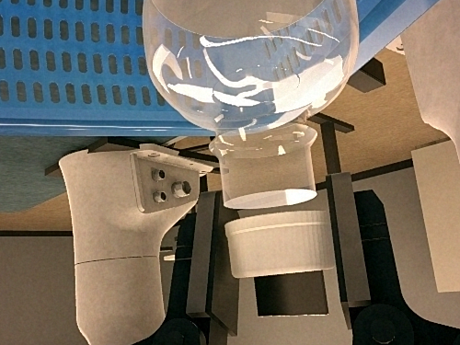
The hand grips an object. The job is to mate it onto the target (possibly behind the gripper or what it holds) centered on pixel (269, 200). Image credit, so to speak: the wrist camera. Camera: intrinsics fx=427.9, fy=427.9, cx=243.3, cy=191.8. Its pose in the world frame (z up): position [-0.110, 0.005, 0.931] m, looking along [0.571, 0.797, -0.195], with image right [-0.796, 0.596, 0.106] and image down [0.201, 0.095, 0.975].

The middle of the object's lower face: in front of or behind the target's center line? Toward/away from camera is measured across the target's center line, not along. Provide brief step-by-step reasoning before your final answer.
Leading end at (278, 219), target at (269, 200)
Gap along the axis ≈ 4.6 mm
Pushed straight on, it lands at (276, 204)
Its miss has a component of 4.6 px away from the viewer
Scale that way ≈ 0.59 px/mm
Offset = 4.6 / 0.59 = 7.8 mm
So: behind

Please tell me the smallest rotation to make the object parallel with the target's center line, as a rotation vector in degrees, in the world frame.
[0, -1, 0]

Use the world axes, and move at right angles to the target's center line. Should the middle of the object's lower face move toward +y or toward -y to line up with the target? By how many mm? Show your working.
Move to the right ≈ -1.6 mm, along [-0.85, 0.53, 0.00]
Move away from the viewer ≈ -7.8 mm, along [0.53, 0.85, 0.00]
y: -1.6 × 0.53 + -7.8 × 0.85 = -7.5 mm
So: -y, 7.5 mm

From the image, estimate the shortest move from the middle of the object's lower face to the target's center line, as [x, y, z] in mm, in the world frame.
[-2.7, -7.5, 0.0]

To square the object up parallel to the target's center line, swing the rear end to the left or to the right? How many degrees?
right, 1°
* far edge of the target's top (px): (270, 207)
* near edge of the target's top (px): (268, 191)
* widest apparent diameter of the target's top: 92 px
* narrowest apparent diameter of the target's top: 16 px
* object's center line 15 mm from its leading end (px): (284, 273)
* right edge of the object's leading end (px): (332, 214)
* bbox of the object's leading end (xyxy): [224, 210, 332, 227]
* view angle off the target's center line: 80°
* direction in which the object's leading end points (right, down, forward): [-0.10, -0.98, 0.19]
